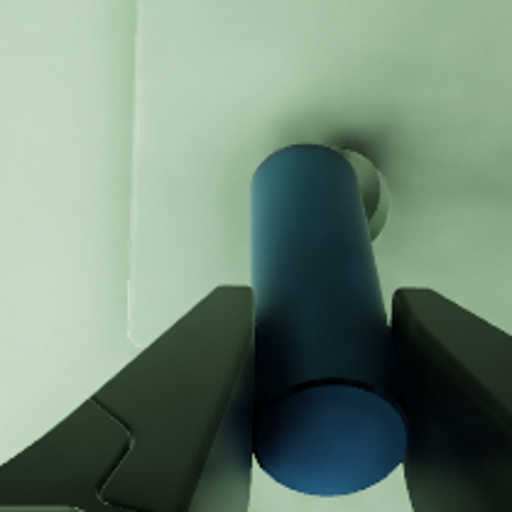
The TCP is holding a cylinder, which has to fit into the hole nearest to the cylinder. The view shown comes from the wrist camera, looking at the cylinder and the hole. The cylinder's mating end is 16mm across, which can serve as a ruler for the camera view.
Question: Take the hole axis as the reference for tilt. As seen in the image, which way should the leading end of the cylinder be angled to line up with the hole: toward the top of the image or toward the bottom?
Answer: bottom

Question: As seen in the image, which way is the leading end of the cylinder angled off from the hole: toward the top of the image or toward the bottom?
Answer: top

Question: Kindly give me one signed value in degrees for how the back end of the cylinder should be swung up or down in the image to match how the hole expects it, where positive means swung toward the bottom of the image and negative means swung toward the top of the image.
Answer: -22°

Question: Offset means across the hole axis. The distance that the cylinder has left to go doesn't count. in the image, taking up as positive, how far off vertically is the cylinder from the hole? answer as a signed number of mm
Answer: +2.6 mm

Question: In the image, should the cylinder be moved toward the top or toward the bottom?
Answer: Bottom

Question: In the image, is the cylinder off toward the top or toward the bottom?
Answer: Top

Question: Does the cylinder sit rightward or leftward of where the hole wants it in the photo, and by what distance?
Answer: Leftward, 4.4 mm

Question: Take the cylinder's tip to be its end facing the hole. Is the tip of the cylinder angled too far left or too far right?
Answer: Too far left

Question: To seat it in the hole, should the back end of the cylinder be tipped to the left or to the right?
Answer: left

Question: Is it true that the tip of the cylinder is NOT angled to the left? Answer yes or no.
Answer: no
